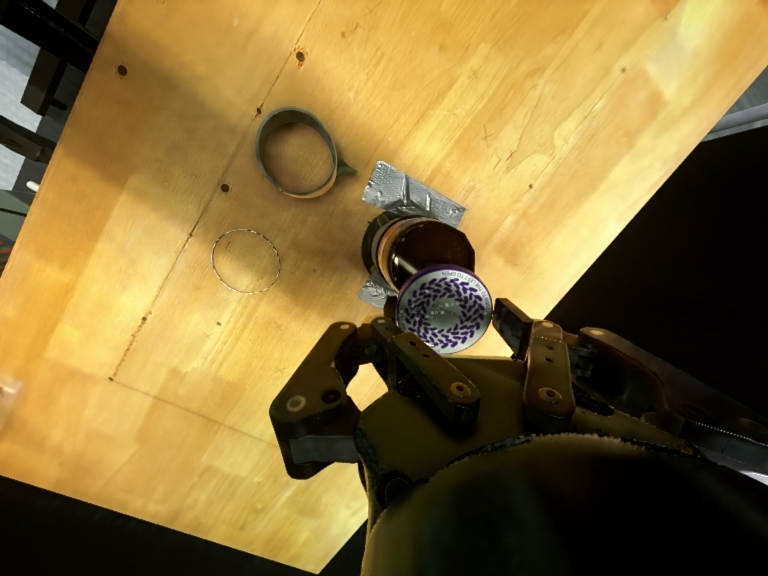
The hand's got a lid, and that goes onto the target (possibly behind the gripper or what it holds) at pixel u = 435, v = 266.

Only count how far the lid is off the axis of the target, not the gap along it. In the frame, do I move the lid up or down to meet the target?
up
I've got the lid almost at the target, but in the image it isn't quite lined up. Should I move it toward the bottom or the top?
top
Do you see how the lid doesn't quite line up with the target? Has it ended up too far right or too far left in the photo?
It's ended up too far right.
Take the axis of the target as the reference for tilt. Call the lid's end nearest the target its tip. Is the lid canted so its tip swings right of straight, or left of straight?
Right
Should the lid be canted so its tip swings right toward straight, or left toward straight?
Left
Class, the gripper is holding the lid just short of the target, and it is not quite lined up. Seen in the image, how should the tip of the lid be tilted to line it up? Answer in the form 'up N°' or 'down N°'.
down 4°
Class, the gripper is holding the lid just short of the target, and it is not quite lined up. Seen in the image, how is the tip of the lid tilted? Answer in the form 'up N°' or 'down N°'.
up 4°
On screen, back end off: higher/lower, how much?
Lower, 4°
